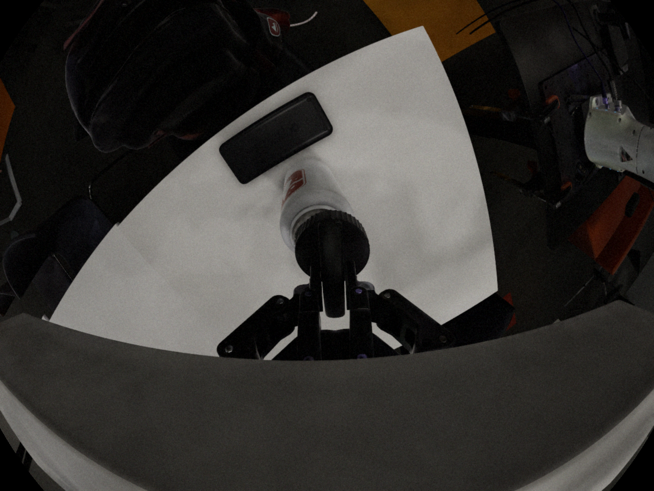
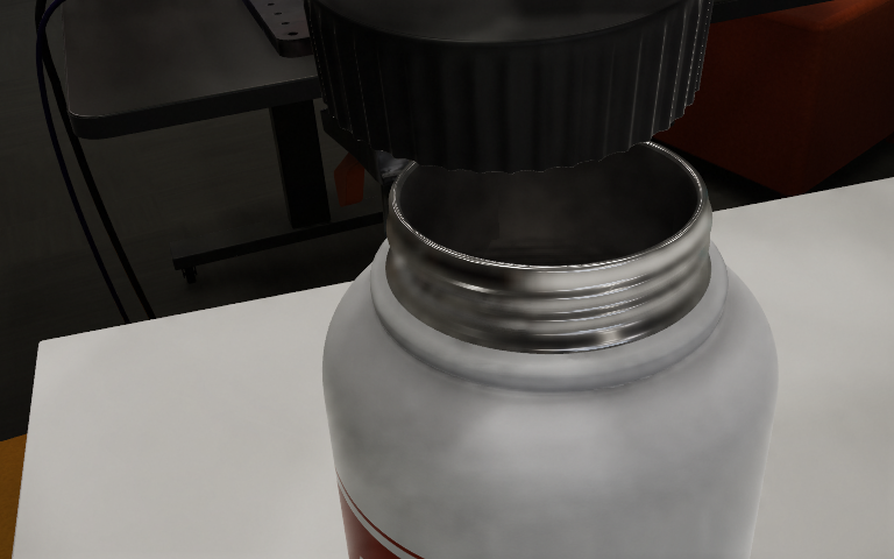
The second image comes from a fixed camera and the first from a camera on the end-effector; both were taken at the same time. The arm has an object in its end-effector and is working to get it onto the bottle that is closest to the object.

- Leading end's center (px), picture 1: [332, 241]
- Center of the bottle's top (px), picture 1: [320, 240]
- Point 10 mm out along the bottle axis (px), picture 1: [321, 245]
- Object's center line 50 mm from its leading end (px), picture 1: [332, 272]
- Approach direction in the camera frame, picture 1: [-0.12, -0.49, 0.86]
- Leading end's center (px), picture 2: [508, 71]
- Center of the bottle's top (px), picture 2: [546, 185]
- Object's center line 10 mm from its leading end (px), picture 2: [507, 19]
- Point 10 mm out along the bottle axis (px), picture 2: [546, 135]
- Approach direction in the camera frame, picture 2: [0.05, 0.84, 0.54]
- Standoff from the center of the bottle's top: 17.8 mm
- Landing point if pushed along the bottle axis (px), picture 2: [509, 160]
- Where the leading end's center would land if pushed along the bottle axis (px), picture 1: [329, 233]
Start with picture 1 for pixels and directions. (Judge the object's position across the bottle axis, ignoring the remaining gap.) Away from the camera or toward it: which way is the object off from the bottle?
toward
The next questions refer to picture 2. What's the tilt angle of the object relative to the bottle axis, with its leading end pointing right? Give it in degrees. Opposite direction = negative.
0
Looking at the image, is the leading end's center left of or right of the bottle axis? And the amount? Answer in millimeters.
Left, 6.8 mm
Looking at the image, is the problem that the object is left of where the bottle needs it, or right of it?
It's left of it.
